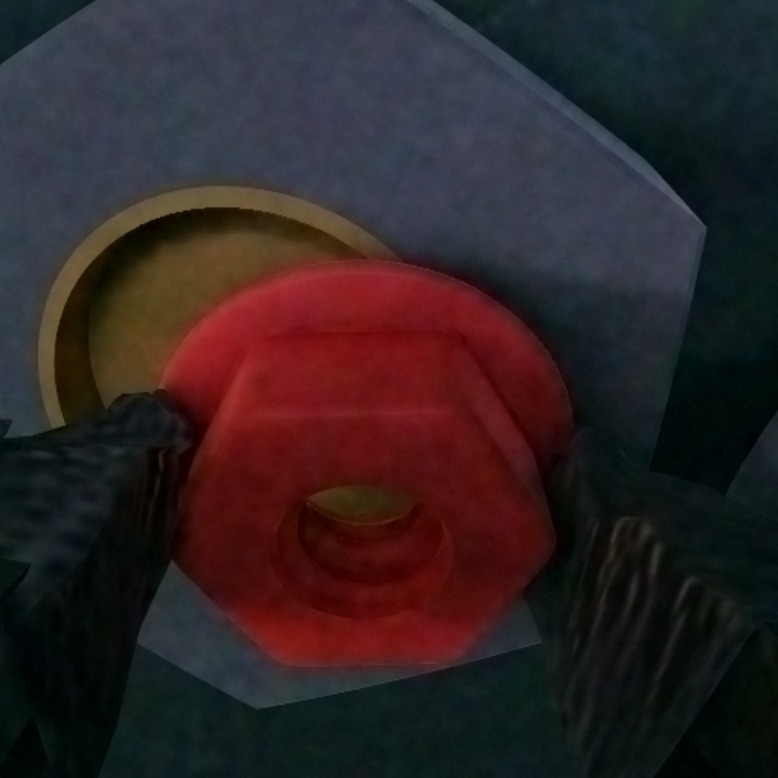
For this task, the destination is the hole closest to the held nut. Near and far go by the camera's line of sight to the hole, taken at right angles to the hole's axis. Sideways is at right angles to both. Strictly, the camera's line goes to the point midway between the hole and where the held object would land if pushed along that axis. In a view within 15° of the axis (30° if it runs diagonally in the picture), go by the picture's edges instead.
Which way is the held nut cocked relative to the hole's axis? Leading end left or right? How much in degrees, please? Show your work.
Leading end at (362, 452)
10 mm back along its center line: (361, 532)
If it were straight, that would be at (344, 527)
The difference has a component of 18.1 px right
At about 13.9 px/mm, that's 18.1 / 13.9 = 1.3 mm
Its rear end leans asin(1.3 / 10) = 7° that way, so its leading end points left
Final answer: Left, 7°

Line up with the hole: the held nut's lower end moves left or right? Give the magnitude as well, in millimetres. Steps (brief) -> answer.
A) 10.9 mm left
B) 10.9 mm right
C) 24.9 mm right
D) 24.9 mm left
Leading end at (362, 452), hole at (241, 412)
Gap along the axis ≈ 5.5 mm
Pushed straight in, it lands at (371, 418)
Its miss has a component of 122.7 px right
Scale that way ≈ 11.24 px/mm
Offset = 122.7 / 11.24 = 10.9 mm
Final answer: A

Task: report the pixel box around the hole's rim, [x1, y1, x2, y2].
[55, 207, 453, 572]

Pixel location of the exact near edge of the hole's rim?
(308, 224)

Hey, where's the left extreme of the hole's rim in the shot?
(56, 332)

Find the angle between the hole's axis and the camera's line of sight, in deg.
34°
